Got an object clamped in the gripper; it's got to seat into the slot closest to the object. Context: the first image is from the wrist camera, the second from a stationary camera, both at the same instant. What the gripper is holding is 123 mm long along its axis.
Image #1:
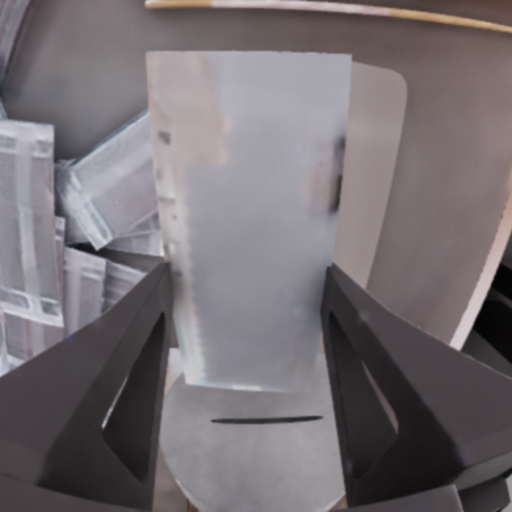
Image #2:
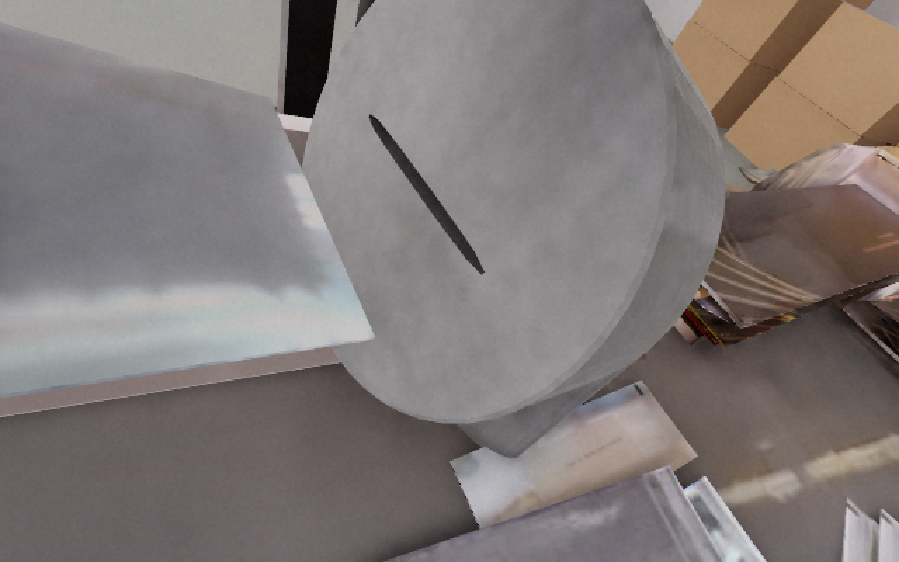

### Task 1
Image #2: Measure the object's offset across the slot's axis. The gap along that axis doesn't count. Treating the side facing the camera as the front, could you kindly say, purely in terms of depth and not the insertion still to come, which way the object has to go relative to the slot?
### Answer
Toward the back

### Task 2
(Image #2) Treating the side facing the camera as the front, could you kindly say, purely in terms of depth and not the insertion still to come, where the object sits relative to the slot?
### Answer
In front of it

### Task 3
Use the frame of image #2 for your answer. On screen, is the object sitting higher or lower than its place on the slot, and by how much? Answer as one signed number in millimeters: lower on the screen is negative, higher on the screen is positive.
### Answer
-7 mm

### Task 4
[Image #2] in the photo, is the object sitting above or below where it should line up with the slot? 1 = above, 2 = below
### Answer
2

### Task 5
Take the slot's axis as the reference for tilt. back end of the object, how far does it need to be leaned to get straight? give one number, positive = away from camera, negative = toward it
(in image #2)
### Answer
-2°

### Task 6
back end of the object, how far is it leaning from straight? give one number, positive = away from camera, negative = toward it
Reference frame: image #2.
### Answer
+2°

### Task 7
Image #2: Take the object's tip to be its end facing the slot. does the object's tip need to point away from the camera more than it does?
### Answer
yes

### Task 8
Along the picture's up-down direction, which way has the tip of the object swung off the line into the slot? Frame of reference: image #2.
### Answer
Upward

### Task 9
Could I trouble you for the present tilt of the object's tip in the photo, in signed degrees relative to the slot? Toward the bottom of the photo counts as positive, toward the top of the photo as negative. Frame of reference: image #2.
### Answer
-4°
